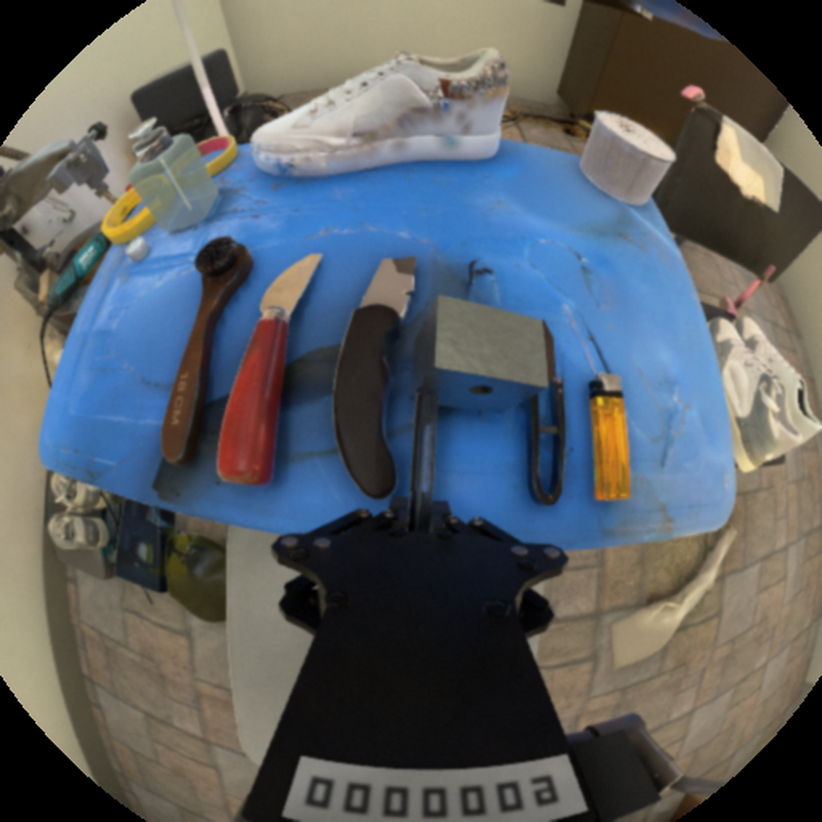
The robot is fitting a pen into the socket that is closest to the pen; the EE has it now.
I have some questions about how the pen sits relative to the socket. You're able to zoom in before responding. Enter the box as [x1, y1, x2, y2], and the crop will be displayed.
[310, 280, 530, 500]
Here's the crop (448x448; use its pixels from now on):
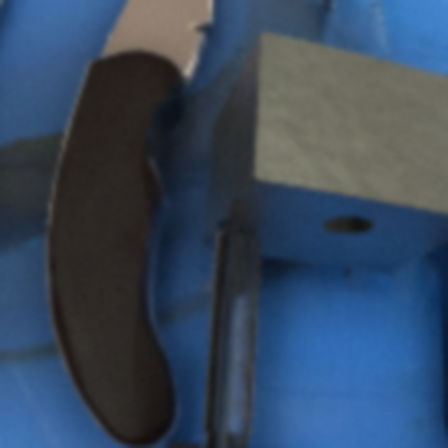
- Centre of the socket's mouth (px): (348, 225)
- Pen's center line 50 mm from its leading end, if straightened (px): (225, 437)

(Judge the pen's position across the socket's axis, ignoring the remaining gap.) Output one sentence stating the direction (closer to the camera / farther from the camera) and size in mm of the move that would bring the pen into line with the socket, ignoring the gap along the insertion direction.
Move it 5 mm closer to the camera.

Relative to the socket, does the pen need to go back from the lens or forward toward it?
Forward toward the lens, 5 mm.
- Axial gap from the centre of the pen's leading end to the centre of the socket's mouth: 1 mm
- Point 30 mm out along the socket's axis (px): (346, 348)
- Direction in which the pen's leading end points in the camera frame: [0.08, -0.96, 0.28]
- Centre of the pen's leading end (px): (238, 233)
